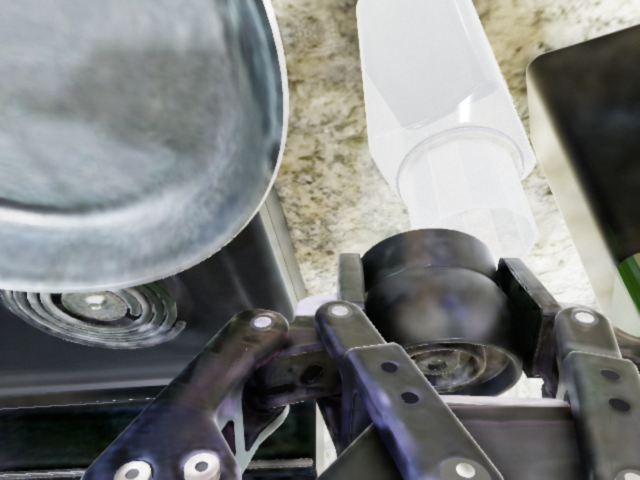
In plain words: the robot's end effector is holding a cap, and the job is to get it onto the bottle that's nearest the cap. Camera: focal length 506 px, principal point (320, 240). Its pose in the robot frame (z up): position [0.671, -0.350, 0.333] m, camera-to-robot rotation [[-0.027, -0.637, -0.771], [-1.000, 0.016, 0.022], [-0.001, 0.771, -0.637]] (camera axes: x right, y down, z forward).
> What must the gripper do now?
Move the cap 19.0 mm to the right. Then guide it straight on.
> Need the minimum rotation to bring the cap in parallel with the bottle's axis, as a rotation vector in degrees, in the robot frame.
[0, -1, 0]
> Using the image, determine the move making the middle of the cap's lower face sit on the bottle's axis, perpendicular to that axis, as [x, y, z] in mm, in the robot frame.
[5.6, -18.2, 0.0]
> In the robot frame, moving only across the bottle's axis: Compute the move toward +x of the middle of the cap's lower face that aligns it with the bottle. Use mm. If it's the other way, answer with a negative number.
5.6
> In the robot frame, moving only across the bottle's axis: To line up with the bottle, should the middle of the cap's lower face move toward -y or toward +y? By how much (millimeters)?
-y, 18.2 mm
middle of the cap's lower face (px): (423, 273)
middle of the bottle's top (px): (475, 245)
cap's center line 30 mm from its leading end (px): (435, 351)
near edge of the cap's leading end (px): (411, 229)
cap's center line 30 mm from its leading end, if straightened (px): (435, 352)
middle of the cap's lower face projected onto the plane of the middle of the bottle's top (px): (420, 255)
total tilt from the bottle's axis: 1°
